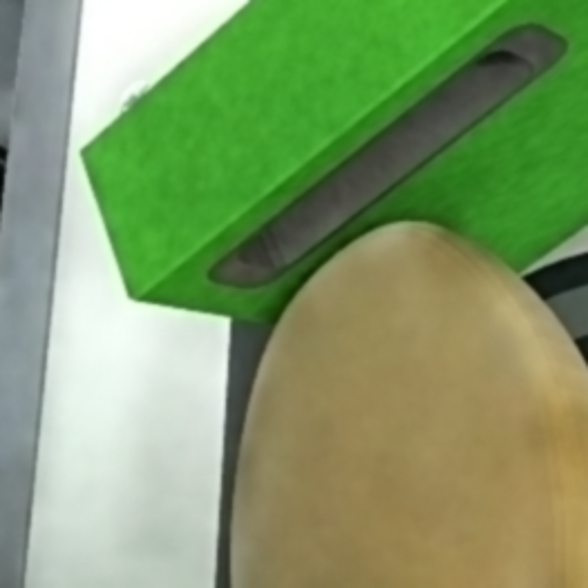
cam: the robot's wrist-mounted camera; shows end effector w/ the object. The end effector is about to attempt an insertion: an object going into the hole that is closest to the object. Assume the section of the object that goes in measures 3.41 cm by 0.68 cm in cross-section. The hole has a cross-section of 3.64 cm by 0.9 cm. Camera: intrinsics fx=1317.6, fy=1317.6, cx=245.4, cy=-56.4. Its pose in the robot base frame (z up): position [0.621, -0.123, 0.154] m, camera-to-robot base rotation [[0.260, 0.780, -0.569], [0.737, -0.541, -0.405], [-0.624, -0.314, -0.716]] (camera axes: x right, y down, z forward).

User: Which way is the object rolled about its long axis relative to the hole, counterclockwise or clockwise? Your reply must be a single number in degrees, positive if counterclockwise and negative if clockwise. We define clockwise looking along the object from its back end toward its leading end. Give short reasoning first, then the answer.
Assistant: Across its leading end, its midline runs from (299, 295) to (400, 214)
Matched to the hole, that would run from (294, 293) to (405, 217)
So it's rolled about 7° counterclockwise
Answer: 7

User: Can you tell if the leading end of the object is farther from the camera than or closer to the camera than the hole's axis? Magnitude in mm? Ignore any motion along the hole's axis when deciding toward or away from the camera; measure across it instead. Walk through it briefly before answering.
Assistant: Leading end at (348, 256), hole at (381, 165)
Gap along the axis ≈ 1.4 mm
Pushed straight in, it lands at (343, 244)
Its miss has a component of 54.4 px farther from the camera
Scale that way ≈ 4.24 px/mm
Offset = 54.4 / 4.24 = 12.8 mm
Answer: Farther, 12.8 mm

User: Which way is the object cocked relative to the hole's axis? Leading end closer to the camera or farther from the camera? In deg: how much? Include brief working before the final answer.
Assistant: If it were straight, the object would be seen about 66° from end-on
It's seen about 56° from end-on
Its back end leans 66 - 56 = 10° closer to the camera, so its leading end points farther from the camera
Answer: Farther, 10°

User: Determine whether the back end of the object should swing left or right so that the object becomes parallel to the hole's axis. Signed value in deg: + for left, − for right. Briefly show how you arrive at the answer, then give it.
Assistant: Leading end at (348, 256)
30 mm back along its center line: (417, 531)
If it were straight, that would be at (475, 530)
The difference has a component of 50.6 px left
At about 10.89 px/mm, that's 50.6 / 10.89 = 4.6 mm
Its back end leans asin(4.6 / 30) = 9° that way, so its leading end points right
Answer: -9

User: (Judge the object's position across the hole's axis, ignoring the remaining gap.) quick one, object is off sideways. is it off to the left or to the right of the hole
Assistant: to the left

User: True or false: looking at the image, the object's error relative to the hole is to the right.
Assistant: False

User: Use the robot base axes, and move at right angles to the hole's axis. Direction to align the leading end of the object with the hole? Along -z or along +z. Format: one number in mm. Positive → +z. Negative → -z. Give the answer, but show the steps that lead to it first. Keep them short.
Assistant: Move right ≈ 7.1 mm, along [-0.11, 0.90, -0.43]
Move farther from the camera ≈ -12.8 mm, along [0.05, -0.43, -0.90]
z: 7.1 × -0.43 + -12.8 × -0.9 = 8.5 mm
Answer: 8.5

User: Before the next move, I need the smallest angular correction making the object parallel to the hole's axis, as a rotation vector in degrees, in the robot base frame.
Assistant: [-2, 13, 4]

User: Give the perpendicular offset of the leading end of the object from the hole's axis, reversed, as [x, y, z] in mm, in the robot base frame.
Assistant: [-1.4, 11.9, 8.5]

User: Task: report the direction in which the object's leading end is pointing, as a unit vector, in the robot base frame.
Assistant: [-0.97, -0.06, -0.23]
